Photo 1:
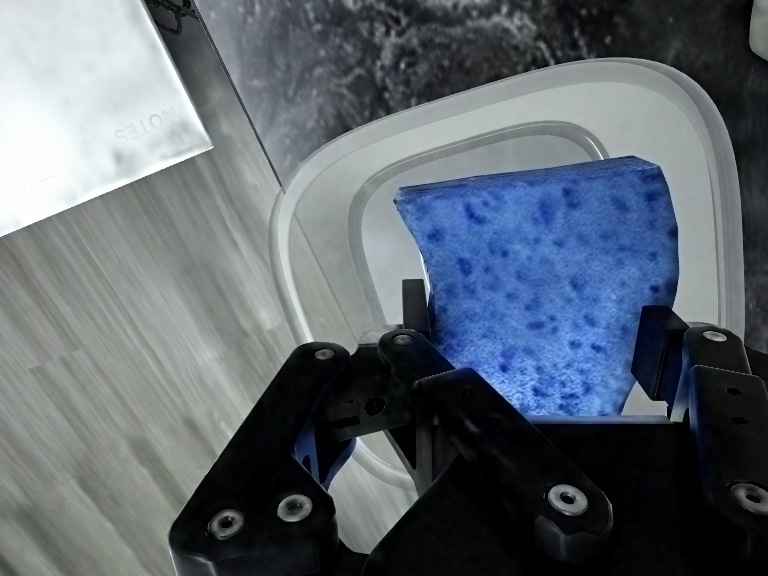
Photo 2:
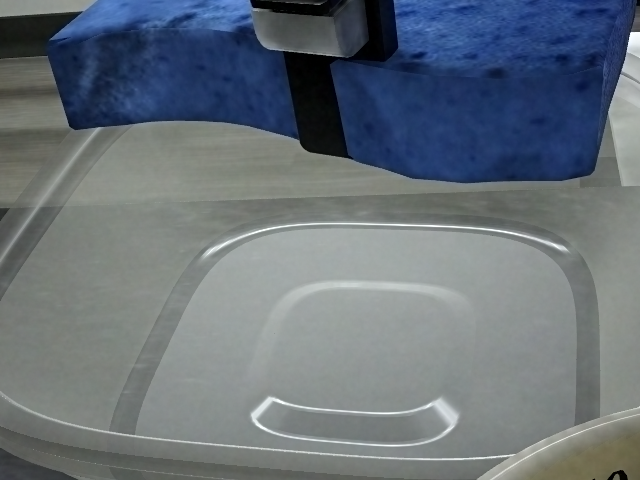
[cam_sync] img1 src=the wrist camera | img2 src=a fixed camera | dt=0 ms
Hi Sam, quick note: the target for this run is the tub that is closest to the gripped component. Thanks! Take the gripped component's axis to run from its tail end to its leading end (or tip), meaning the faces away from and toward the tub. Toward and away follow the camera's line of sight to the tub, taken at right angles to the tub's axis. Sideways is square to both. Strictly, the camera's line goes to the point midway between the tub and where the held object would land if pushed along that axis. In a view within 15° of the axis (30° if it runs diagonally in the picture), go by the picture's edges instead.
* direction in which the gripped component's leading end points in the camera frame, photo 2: [0.13, 0.80, 0.59]
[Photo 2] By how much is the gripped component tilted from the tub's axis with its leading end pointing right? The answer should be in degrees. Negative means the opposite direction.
0.5
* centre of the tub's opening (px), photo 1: [507, 314]
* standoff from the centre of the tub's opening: 0.0348 m
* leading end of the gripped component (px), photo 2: [360, 75]
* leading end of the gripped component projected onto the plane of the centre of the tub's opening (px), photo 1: [500, 297]
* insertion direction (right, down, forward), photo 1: [0.06, -0.39, 0.92]
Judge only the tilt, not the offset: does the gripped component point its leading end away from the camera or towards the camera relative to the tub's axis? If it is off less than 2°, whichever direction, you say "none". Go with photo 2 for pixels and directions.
none
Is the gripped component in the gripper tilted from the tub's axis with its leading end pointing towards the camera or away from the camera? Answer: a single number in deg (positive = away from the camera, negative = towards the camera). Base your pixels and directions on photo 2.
-0.6
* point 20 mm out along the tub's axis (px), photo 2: [333, 132]
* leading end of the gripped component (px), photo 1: [516, 339]
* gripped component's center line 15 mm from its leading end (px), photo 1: [524, 363]
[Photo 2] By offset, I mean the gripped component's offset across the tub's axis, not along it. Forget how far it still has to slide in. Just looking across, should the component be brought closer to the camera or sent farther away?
farther away
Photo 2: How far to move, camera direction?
1.0 mm away from the camera.
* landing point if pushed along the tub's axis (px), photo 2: [373, 198]
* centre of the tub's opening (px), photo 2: [342, 200]
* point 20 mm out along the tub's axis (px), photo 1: [516, 337]
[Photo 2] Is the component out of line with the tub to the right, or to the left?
right
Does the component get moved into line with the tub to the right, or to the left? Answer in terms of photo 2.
left
